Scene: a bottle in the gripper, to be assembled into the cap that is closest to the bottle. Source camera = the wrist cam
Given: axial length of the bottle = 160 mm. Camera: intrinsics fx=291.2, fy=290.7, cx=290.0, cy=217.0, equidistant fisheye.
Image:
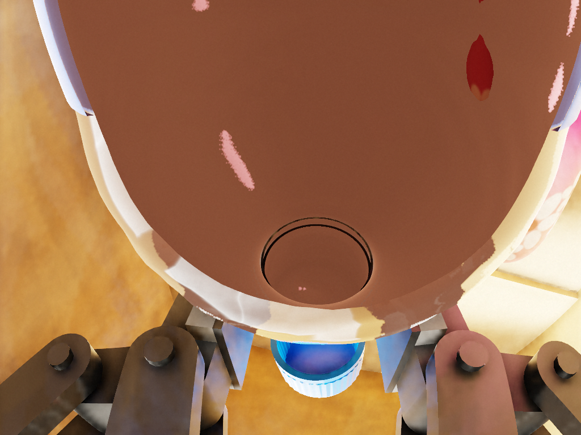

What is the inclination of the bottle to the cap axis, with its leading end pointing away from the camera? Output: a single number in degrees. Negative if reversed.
12
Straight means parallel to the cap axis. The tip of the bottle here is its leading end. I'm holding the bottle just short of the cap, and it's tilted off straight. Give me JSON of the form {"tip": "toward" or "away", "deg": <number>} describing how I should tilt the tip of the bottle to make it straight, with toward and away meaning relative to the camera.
{"tip": "toward", "deg": 12}
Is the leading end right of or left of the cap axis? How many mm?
1 mm right
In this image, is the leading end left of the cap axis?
no
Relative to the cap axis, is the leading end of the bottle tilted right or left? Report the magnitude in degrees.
5° left
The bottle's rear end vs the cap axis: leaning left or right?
right
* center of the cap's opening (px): (317, 337)
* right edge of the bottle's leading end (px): (358, 294)
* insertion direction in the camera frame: [0.14, 0.80, 0.58]
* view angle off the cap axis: 30°
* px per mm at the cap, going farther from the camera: 2.7
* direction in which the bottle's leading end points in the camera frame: [0.04, 0.67, 0.74]
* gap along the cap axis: 15 mm
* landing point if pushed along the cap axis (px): (318, 327)
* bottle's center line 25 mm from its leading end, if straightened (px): (305, 230)
